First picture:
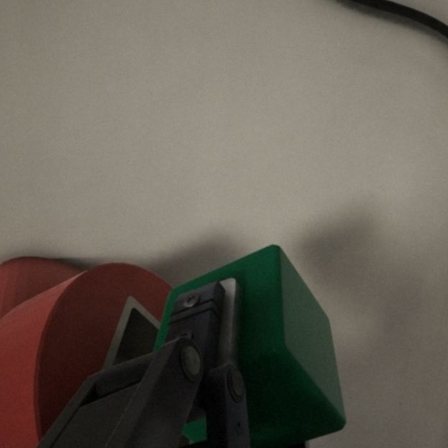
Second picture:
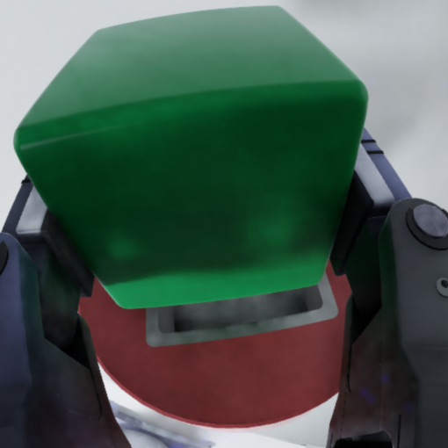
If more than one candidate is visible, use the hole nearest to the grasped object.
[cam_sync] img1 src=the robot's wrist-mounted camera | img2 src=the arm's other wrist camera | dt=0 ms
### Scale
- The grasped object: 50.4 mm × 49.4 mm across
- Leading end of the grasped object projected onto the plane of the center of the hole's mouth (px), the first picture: [149, 391]
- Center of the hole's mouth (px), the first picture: [157, 388]
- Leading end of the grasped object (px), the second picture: [212, 221]
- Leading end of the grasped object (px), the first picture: [193, 373]
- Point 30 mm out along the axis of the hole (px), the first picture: [218, 364]
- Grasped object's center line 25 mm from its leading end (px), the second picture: [200, 149]
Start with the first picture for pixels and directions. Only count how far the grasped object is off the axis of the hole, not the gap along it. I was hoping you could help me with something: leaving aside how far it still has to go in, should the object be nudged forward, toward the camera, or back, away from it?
back
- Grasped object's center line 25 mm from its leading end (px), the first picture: [249, 352]
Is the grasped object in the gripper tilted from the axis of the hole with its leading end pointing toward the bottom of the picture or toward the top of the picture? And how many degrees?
0°
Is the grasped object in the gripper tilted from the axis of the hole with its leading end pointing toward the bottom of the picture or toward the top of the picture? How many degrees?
0°
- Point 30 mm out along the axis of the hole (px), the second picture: [222, 189]
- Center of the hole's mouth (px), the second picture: [231, 253]
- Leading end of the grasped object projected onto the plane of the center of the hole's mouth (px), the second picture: [220, 262]
